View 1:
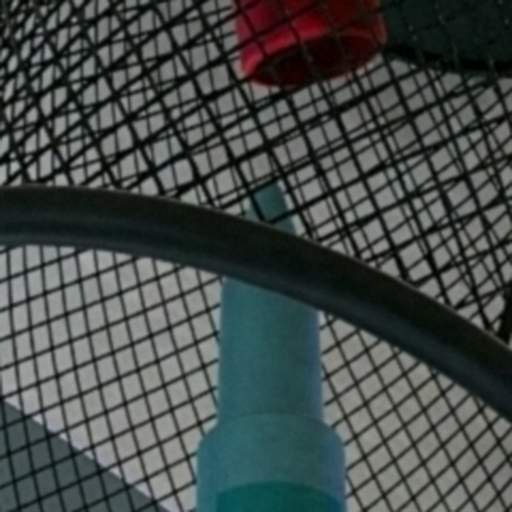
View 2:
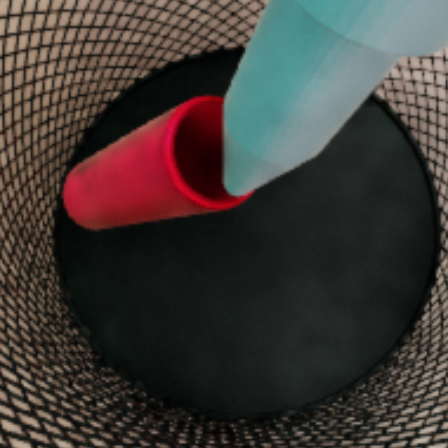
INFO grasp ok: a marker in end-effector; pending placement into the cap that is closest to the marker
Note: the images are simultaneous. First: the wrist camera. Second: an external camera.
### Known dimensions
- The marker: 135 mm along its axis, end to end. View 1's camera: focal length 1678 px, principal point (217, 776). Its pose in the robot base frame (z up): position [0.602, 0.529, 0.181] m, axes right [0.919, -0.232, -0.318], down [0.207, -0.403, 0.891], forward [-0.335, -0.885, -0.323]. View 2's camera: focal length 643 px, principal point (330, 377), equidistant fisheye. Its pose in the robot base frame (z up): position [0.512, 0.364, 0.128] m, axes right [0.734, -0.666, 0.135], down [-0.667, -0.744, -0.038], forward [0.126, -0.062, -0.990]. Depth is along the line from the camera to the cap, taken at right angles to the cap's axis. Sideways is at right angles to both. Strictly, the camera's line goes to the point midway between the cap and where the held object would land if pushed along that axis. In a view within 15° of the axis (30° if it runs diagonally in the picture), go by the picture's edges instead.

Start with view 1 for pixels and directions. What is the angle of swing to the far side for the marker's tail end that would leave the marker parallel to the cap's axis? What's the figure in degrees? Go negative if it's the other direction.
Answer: 25
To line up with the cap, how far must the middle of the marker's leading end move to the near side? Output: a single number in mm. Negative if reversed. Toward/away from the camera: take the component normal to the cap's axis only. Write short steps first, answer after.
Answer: View 1: leading end at (268, 188), cap at (314, 61)
View 2: leading end at (235, 186), cap at (217, 151)
Let g be the gap along the axis, d the offset away from view 1's camera, and s the offset to the right in view 1
s ≈ -7.6 mm
In view 1 it looks 12.2 mm out along the axis: 0.94 g + 0.33 d + 0.01 s = 12.2
In view 2 it looks 4.6 mm across the axis (down is positive): 1.0 d - 0.1 s = 4.6
Solving: g = 11.7 mm, d = 3.8 mm
=> 3.8
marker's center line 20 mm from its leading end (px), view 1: (269, 333)
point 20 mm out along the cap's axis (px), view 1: (344, 239)
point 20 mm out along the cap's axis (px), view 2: (315, 122)
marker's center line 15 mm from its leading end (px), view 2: (277, 116)
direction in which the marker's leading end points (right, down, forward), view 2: [-0.39, 0.20, 0.90]
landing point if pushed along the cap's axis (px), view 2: (185, 198)
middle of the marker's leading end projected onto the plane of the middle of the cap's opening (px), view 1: (250, 87)
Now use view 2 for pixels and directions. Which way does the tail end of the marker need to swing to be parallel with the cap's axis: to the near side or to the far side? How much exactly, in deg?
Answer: 11 degrees to the far side
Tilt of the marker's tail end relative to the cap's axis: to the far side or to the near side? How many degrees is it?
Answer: 11 degrees to the near side
